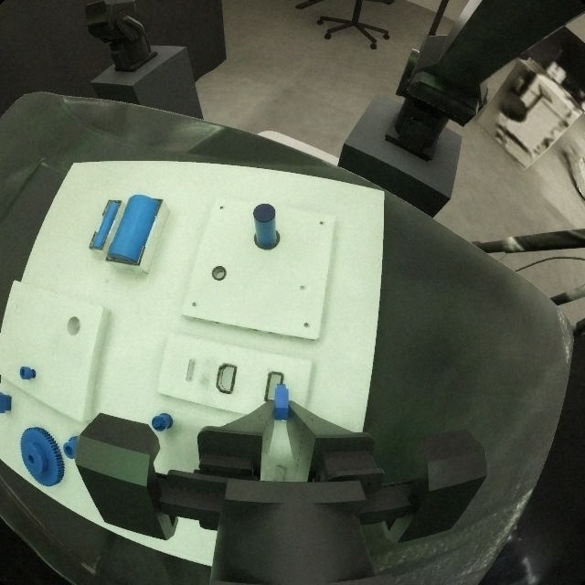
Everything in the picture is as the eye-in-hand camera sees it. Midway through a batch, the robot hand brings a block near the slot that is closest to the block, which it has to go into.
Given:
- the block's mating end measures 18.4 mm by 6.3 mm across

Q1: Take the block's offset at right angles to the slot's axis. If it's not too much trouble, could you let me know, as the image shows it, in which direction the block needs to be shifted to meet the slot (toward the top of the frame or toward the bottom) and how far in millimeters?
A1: Toward the top of the frame, 5.3 mm
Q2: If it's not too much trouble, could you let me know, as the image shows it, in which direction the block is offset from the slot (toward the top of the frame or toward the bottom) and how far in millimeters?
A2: Toward the bottom of the frame, 5.3 mm
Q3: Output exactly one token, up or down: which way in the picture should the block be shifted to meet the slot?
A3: up
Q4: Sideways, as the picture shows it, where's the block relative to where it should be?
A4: Too far right
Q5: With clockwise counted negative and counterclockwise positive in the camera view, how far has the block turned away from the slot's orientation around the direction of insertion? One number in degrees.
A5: +5°
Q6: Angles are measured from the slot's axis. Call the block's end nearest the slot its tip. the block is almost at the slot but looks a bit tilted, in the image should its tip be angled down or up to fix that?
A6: its tip should be angled down.
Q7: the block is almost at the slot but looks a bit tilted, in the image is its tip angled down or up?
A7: its tip is angled up.
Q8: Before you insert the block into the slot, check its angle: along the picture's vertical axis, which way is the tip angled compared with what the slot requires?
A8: Up
